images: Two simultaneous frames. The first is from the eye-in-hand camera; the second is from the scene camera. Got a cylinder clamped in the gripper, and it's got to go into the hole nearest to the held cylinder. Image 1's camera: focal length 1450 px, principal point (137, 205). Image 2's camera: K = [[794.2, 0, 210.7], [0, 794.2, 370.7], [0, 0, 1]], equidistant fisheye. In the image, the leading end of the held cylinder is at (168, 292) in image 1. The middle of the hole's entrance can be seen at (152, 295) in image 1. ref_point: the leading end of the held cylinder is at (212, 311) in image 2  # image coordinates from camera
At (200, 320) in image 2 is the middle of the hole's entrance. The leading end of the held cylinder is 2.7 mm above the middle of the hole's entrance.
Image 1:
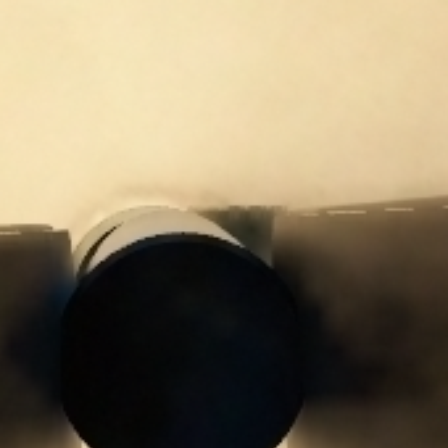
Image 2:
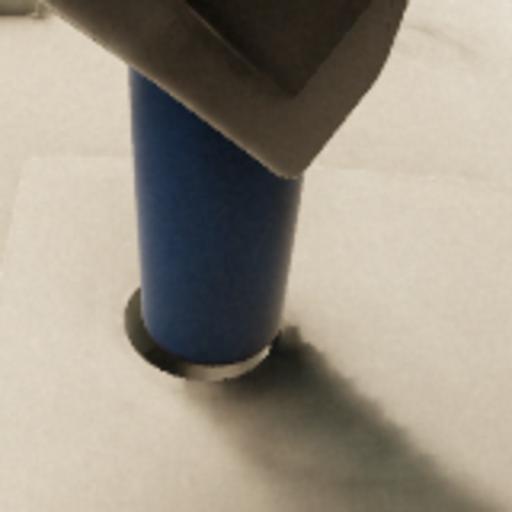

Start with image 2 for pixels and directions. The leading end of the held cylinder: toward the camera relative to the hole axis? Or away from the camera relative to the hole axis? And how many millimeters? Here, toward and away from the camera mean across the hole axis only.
0.9 mm toward
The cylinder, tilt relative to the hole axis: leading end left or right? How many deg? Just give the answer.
3.4° right
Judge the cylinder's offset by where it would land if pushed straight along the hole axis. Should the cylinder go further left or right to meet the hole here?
left
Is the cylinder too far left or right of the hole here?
right
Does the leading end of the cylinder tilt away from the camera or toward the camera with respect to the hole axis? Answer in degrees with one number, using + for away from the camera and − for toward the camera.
4.8
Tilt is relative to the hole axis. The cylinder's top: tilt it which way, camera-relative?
Away from the camera.
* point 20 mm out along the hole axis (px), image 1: (149, 293)
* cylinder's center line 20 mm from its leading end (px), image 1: (172, 313)
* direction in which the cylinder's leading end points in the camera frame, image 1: [0.00, -0.03, 1.00]
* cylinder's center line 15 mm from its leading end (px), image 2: (216, 215)
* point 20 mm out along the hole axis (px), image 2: (217, 182)
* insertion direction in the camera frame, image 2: [-0.09, 0.62, 0.78]
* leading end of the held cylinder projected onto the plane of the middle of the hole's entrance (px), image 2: (210, 327)
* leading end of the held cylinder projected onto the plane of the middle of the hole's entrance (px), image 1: (168, 292)
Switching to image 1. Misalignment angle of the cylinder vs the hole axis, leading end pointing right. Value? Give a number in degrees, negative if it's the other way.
-1.2
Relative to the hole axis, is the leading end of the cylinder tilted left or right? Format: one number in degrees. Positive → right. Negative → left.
-1.2
